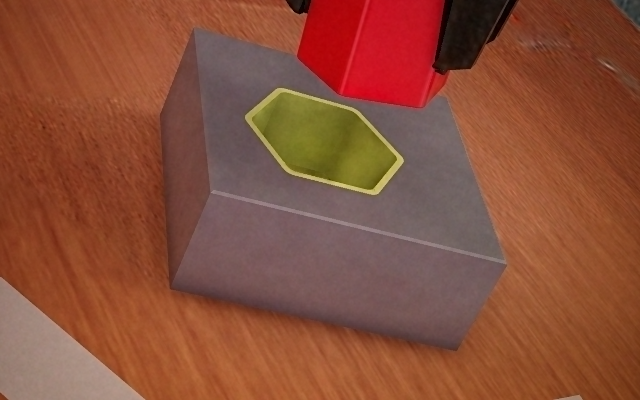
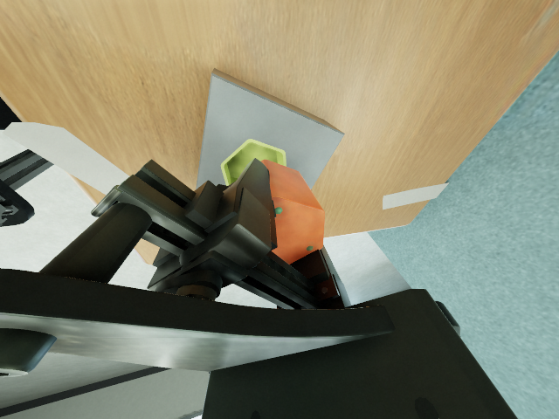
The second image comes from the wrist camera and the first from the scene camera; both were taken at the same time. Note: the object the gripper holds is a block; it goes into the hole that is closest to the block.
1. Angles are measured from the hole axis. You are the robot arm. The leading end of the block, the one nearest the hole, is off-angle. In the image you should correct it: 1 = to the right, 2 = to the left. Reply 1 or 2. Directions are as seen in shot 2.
2
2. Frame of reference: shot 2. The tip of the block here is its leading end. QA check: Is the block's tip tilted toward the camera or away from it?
The tip is tilted 8° away from the camera.
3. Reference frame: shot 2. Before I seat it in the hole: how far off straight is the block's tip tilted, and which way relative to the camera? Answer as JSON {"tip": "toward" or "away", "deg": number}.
{"tip": "away", "deg": 8}
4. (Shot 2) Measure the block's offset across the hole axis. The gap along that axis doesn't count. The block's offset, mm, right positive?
4.5 mm
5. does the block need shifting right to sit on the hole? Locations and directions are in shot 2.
no
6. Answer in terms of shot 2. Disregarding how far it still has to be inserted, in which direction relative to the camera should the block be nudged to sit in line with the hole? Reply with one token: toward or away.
toward
